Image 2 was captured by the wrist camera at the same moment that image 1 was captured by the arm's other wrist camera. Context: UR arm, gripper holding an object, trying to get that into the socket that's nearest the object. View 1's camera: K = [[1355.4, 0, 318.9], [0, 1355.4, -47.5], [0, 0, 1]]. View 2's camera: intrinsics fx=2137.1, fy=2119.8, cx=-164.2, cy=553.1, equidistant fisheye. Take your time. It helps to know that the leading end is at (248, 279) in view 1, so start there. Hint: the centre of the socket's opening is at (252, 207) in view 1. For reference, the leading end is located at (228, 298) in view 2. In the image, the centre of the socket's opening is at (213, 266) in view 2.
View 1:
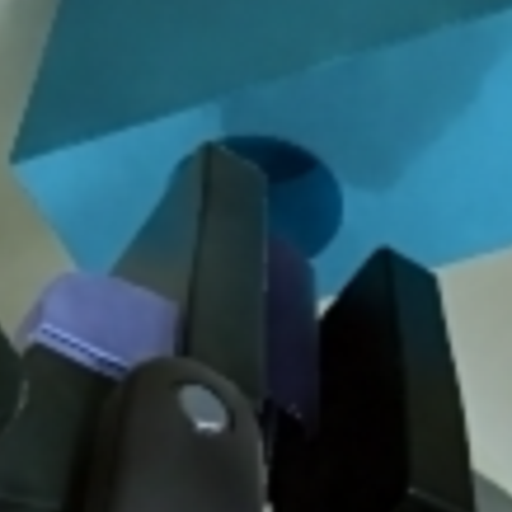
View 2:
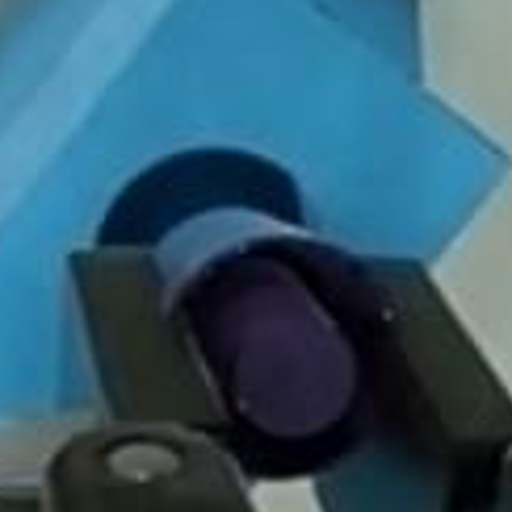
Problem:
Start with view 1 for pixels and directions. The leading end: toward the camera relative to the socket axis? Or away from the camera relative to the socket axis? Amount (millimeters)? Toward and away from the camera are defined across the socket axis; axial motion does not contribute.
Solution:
0.0 mm
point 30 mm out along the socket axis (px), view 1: (237, 408)
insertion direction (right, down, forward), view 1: [0.01, -0.51, 0.86]
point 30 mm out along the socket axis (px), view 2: (260, 351)
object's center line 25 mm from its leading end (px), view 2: (287, 367)
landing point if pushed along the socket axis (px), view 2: (211, 267)
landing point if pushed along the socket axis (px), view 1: (254, 206)
